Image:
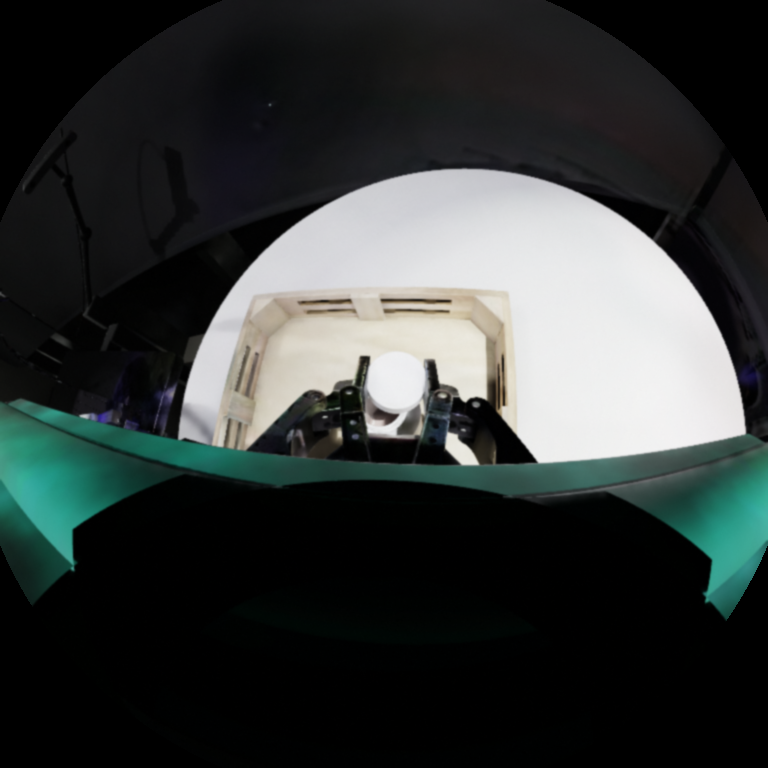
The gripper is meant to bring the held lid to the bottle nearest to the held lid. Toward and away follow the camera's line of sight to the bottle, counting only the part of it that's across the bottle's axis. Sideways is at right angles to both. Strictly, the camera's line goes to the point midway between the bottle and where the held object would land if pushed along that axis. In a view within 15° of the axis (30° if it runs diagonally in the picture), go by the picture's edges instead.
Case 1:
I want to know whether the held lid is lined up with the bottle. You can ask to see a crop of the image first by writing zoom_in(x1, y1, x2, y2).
zoom_in(310, 300, 480, 470)
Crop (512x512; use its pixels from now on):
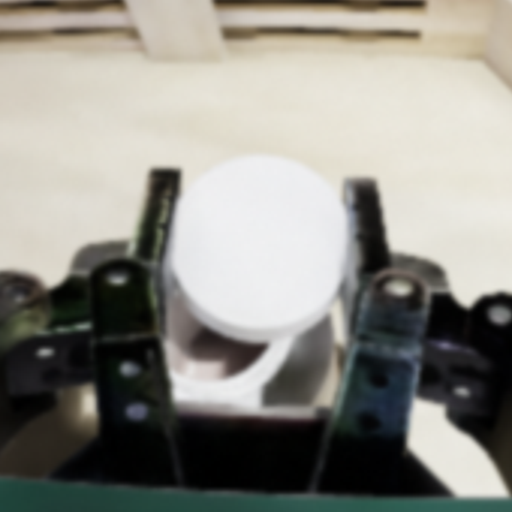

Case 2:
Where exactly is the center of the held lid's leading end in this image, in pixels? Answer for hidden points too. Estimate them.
[259, 255]

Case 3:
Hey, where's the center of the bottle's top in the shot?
[210, 315]

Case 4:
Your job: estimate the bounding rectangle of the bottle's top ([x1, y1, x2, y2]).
[138, 244, 285, 389]

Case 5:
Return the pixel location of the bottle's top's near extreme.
[243, 380]

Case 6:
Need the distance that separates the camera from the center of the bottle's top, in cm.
20.2 cm

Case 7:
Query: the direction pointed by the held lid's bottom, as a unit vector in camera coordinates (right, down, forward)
[0.02, 0.32, 0.95]

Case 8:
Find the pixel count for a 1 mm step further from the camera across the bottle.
4.1

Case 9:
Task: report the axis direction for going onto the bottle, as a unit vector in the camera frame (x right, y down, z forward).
[0.16, 0.32, 0.93]

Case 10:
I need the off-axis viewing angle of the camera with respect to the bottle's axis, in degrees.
18°

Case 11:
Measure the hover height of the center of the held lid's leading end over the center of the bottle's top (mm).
9.7 mm

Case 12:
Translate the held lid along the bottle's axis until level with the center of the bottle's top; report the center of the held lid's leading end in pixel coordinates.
[264, 268]

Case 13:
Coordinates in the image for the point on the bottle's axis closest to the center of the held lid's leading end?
[203, 304]

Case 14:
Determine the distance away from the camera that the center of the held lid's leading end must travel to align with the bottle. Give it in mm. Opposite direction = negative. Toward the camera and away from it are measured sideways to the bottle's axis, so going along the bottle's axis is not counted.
-4.0

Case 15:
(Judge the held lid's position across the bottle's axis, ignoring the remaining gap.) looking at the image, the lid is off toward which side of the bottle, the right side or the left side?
the right side

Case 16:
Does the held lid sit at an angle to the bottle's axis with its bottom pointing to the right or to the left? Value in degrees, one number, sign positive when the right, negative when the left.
-7

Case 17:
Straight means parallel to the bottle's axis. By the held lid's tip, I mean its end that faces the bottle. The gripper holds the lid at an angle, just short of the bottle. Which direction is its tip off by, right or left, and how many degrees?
Left, 7 degrees
